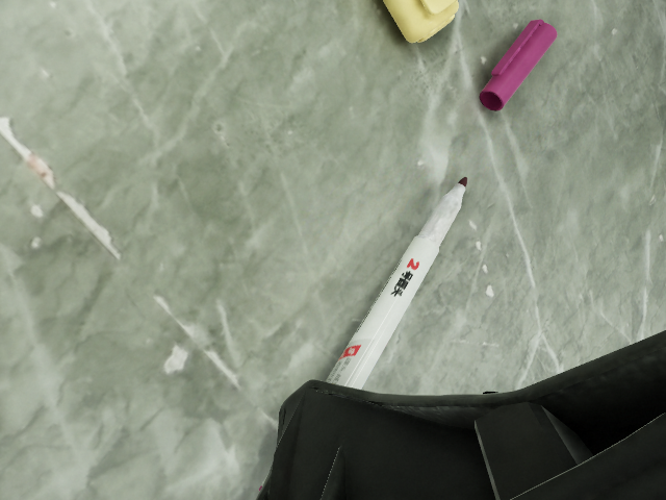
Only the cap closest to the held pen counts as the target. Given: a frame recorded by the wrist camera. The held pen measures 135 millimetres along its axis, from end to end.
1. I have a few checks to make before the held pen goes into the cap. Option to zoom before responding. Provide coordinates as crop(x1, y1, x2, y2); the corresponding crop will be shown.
crop(380, 90, 560, 270)
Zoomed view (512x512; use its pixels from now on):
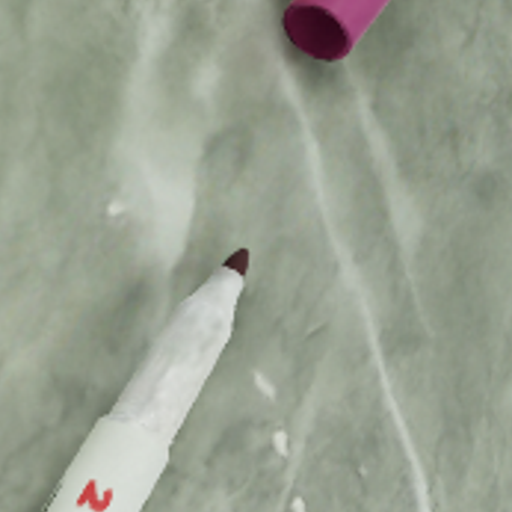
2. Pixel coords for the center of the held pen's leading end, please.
(245, 250)
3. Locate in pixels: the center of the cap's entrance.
(316, 32)
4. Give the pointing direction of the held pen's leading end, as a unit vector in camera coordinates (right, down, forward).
[0.52, -0.75, 0.41]
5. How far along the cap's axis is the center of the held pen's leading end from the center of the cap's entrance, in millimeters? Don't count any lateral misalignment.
33 mm
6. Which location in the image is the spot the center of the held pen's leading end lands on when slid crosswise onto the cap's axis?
(186, 203)
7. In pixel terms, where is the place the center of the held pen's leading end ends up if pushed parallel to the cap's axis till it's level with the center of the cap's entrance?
(373, 77)
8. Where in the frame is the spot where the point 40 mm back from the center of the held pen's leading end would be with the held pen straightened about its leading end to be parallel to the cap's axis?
(77, 477)
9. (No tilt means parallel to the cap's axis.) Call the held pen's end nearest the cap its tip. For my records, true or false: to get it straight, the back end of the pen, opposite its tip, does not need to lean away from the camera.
False
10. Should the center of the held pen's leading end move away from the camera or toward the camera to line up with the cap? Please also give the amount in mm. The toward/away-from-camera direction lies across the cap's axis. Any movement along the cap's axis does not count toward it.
Toward, 1 mm
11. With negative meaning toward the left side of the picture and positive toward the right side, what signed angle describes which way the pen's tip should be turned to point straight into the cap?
+4°
